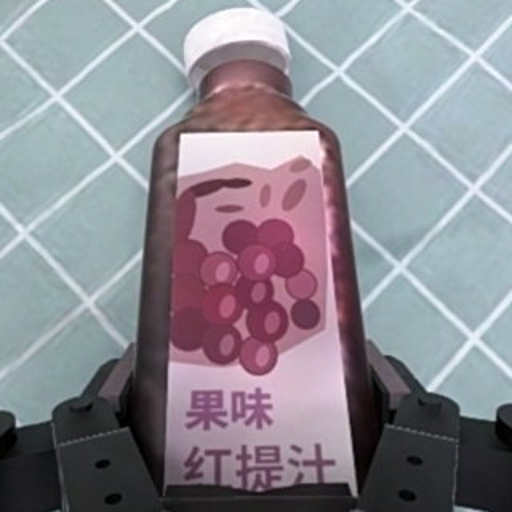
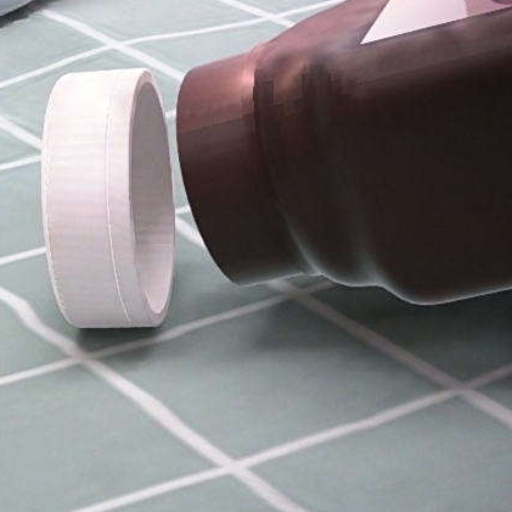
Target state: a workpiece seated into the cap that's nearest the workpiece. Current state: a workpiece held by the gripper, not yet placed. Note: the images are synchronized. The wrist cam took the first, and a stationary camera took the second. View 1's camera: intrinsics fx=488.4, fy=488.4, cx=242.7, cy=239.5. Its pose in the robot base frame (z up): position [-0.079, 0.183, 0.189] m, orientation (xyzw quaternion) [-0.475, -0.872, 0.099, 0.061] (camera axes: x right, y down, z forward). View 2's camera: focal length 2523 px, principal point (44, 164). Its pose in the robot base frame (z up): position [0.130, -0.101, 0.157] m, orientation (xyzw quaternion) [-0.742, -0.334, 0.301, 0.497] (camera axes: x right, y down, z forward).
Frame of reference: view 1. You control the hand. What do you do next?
Tilt the workpiece's tail end 6 deg right and 15 deg farther from the camera, pivoting on its leading end. Shift the workpiece 1 mm left and 3 mm farther from the camera. Then push it straight in.
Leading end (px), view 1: (245, 95)
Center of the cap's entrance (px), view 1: (239, 73)
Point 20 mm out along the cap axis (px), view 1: (247, 120)
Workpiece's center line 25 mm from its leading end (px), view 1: (246, 149)
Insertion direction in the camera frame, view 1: [-0.16, -0.96, 0.23]
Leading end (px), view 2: (223, 175)
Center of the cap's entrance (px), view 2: (152, 197)
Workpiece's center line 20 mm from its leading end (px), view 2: (342, 147)
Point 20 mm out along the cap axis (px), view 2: (278, 192)
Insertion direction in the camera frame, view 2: [-0.97, 0.04, 0.22]
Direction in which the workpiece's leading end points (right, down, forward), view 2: [-0.88, 0.22, 0.42]
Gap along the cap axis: 12 mm
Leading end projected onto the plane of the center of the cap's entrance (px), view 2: (151, 178)
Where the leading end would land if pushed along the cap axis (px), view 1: (240, 68)
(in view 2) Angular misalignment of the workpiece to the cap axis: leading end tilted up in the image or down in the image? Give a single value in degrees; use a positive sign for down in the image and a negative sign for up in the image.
10
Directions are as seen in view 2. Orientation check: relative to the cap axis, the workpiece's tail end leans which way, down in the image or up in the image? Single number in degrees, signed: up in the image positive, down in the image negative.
10
